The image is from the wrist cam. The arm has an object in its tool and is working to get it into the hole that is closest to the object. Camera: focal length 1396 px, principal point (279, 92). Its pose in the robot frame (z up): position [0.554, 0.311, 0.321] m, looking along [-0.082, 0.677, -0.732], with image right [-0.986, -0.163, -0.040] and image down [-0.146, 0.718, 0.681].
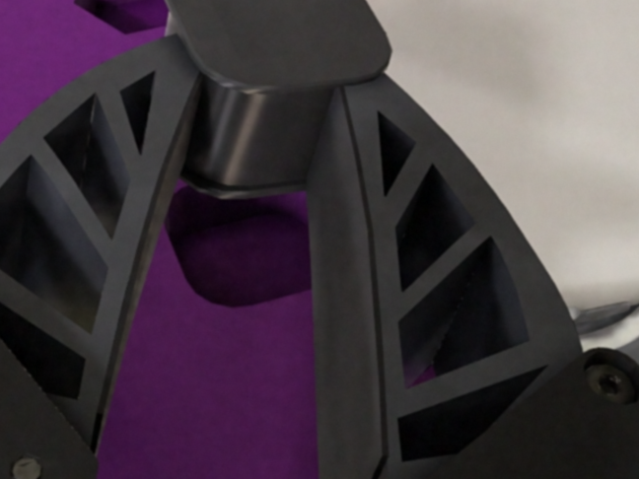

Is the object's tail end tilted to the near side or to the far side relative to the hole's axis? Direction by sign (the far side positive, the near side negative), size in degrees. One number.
1

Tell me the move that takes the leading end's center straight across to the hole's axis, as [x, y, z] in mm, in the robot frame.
[-1.4, -0.2, -12.6]

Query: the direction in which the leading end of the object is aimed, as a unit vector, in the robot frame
[0.03, 1.00, 0.03]

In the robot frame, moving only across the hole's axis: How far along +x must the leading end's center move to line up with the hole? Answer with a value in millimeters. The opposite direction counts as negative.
-1.4

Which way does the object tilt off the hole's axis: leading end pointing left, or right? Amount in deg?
left, 10 deg

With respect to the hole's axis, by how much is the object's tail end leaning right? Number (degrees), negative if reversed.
10

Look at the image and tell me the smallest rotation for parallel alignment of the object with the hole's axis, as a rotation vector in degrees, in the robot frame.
[-2, 0, 10]

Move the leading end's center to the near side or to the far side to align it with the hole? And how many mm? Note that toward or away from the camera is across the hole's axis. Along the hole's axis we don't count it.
far side, 12.6 mm

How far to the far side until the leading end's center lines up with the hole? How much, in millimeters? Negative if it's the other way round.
12.6

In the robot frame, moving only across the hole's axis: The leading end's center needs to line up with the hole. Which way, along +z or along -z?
-z
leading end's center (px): (247, 129)
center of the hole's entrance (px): (256, 232)
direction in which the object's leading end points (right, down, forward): [-0.20, 0.73, 0.65]
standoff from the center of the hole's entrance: 35.6 mm
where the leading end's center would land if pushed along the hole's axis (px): (243, 293)
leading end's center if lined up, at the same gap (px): (262, 69)
